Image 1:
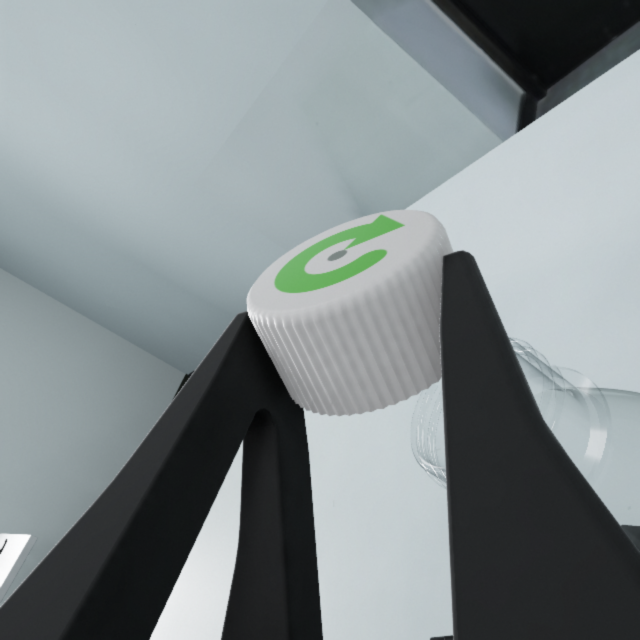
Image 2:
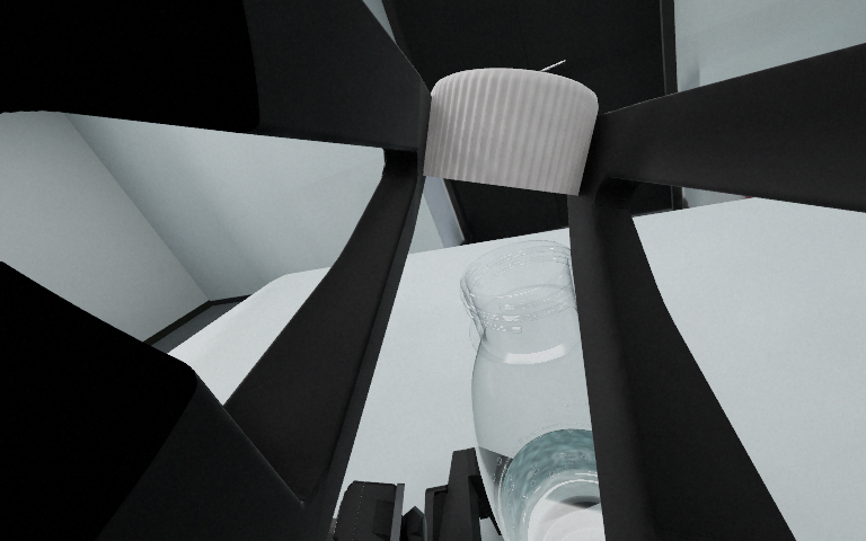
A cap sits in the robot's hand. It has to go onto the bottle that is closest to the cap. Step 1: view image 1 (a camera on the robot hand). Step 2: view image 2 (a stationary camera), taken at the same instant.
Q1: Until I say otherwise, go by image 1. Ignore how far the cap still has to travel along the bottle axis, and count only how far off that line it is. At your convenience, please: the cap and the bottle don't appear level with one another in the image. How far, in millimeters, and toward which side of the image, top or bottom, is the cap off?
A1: Toward the bottom, 0.7 mm

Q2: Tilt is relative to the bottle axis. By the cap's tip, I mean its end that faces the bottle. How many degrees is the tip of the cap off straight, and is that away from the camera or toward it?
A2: 7.5°, away from the camera

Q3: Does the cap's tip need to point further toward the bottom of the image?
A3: No

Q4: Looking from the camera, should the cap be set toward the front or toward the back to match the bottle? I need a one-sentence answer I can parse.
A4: It should be set toward the back.

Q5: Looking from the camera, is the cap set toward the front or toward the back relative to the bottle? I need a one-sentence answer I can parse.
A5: It is set toward the front.

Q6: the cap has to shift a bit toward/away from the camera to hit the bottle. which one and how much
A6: away, 3.0 mm
